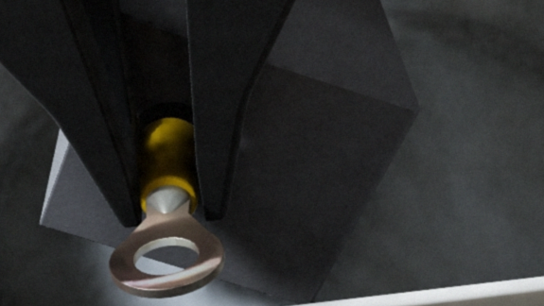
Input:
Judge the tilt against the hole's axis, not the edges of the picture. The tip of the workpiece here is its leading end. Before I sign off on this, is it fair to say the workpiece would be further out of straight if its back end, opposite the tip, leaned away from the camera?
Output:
No

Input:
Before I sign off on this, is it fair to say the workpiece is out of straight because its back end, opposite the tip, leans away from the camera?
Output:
No

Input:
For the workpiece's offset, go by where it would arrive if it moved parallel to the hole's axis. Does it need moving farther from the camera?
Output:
Yes.
